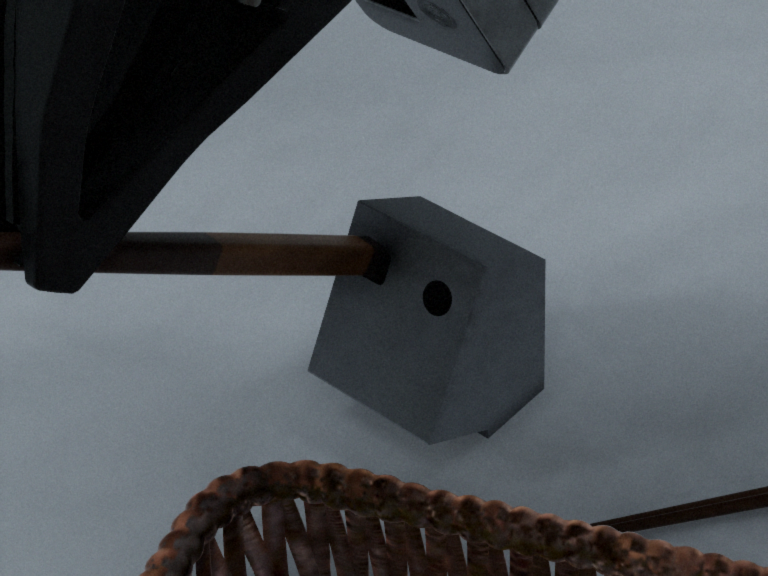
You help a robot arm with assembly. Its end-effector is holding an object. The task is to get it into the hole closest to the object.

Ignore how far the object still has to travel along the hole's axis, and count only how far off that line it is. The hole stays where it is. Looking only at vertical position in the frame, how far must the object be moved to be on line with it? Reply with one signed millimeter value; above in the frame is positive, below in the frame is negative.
-2.1 mm
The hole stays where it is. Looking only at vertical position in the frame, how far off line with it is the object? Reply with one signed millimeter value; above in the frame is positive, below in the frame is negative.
+2.1 mm
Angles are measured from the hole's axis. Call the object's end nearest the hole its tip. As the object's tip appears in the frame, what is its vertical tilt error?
Tip tilted down
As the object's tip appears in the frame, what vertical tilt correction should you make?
Tip tilted up
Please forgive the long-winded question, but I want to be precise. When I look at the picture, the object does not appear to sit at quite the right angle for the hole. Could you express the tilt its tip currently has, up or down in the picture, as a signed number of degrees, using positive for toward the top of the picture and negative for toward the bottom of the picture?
-4°
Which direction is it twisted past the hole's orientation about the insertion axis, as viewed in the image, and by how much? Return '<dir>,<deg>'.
clockwise,5
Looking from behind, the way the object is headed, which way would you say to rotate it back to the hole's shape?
Counterclockwise.
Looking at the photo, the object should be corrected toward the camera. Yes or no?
No
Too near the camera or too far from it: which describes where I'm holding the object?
Too near the camera.
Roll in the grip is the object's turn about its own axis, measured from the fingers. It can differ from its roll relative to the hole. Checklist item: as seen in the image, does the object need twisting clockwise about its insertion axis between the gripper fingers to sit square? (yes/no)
No
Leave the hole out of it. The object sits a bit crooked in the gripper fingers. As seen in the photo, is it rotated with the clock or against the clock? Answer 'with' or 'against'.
with
